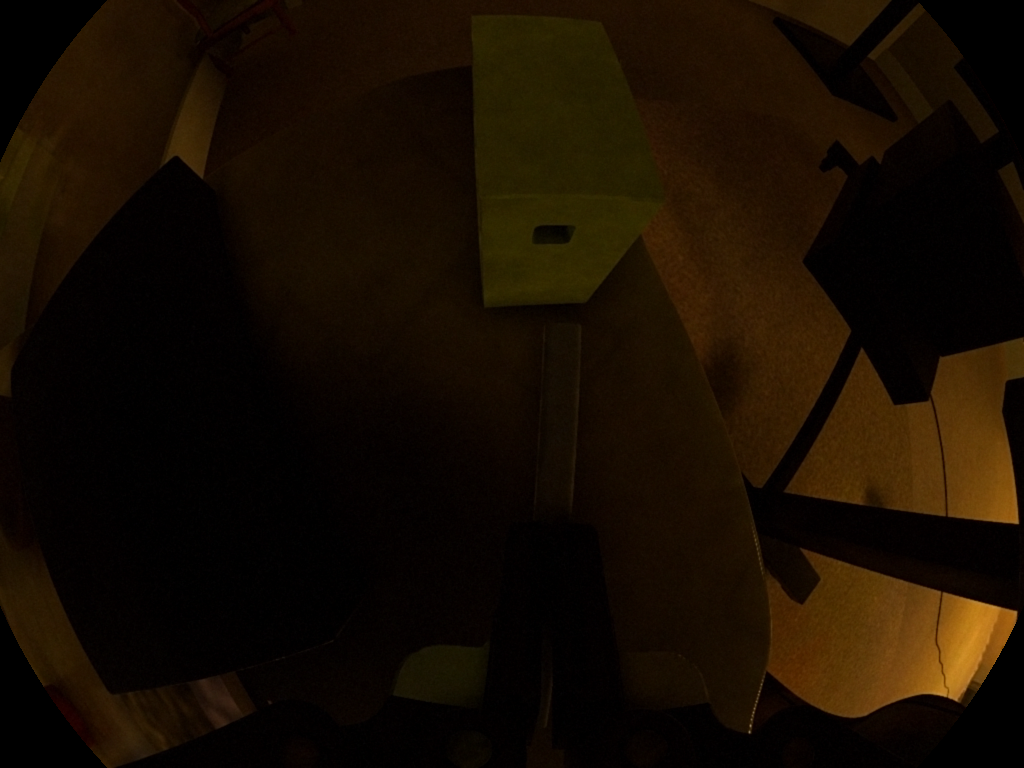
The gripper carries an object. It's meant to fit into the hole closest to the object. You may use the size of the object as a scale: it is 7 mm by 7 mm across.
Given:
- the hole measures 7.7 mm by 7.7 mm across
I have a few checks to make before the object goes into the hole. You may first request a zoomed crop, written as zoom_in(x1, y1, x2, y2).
zoom_in(370, 150, 740, 520)
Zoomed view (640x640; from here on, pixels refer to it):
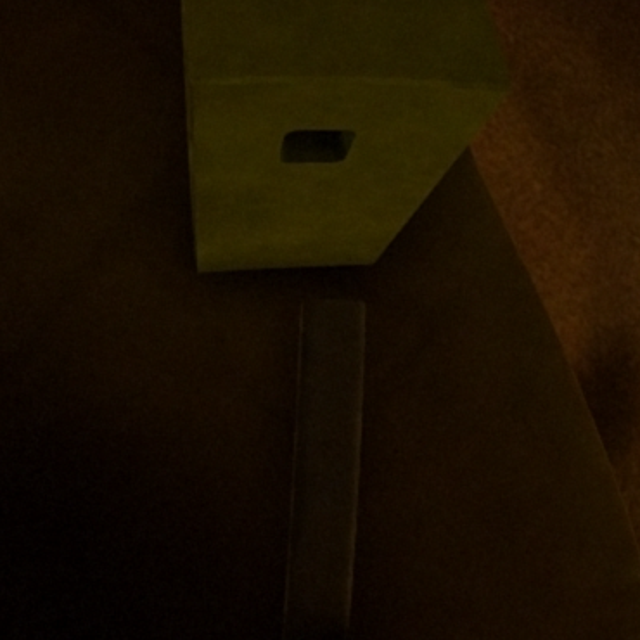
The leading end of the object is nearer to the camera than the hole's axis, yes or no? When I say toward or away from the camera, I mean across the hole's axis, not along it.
No
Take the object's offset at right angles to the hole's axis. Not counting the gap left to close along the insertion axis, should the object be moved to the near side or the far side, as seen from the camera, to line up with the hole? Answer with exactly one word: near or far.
near
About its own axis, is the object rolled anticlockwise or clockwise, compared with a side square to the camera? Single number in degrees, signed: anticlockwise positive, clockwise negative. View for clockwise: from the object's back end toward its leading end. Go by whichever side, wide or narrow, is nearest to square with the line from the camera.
-5.8
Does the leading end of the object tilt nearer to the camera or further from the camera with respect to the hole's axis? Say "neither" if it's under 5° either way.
neither
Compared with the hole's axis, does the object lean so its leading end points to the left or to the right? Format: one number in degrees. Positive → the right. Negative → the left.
7.7
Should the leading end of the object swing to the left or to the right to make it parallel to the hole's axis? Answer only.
Left
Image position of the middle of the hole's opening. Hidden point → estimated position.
(316, 147)
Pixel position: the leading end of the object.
(332, 306)
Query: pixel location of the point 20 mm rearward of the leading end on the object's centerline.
(324, 482)
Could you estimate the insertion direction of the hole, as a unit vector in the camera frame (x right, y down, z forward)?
[-0.08, -0.99, 0.10]
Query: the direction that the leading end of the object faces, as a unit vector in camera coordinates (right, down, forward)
[0.06, -1.00, 0.08]
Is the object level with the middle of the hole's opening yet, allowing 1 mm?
No
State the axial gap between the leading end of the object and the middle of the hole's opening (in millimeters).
15.9
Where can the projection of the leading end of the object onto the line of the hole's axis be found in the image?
(333, 285)
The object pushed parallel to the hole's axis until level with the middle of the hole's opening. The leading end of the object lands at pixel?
(317, 180)
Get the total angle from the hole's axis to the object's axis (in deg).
7.7
